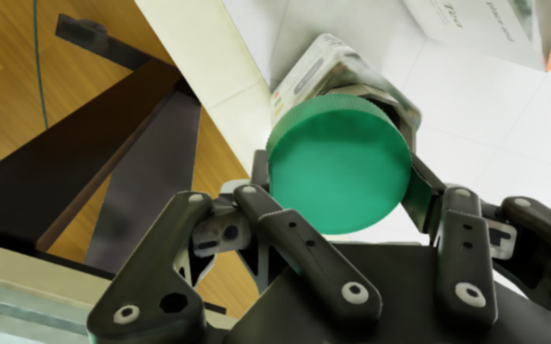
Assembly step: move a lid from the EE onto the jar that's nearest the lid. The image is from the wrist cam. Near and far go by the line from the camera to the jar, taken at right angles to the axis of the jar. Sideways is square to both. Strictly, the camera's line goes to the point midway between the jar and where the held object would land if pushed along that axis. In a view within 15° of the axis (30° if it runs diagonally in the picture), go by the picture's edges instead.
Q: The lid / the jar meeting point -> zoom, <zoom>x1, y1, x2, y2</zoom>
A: <zoom>160, 30, 460, 330</zoom>
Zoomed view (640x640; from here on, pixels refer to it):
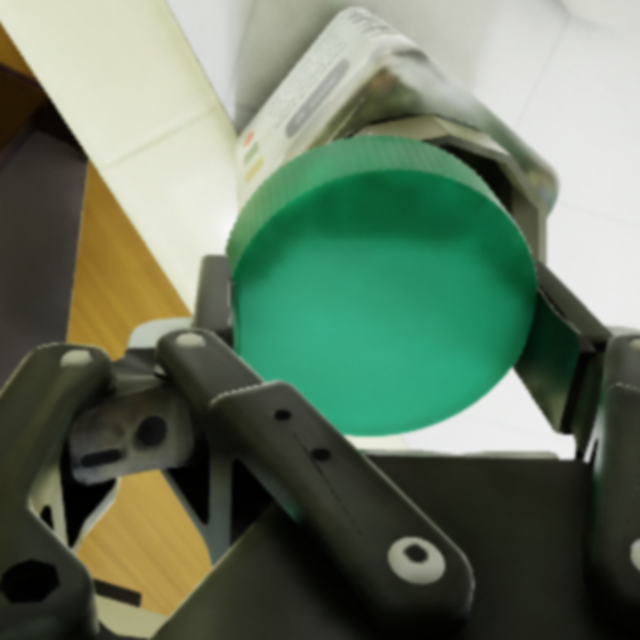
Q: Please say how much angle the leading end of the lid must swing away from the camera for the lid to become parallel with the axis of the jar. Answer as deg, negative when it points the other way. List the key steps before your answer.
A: Leading end at (364, 273)
20 mm back along its center line: (380, 317)
If it were straight, that would be at (381, 315)
The difference has a component of 1.4 px away from the camera
At about 4.06 px/mm, that's 1.4 / 4.06 = 0.3 mm
Its tail end leans asin(0.3 / 20) = 1° that way, so its leading end points toward the camera
=> 1
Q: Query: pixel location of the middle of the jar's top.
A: (424, 259)
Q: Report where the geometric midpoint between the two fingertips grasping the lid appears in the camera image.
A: (363, 284)
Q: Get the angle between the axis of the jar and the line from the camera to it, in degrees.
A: 29°
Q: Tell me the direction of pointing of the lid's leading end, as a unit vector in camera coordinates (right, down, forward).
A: [-0.03, -0.50, 0.87]
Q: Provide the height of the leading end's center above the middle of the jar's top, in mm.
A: 4.7 mm
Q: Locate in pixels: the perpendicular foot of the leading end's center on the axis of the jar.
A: (429, 267)
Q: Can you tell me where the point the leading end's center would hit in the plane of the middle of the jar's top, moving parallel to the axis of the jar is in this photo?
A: (361, 264)
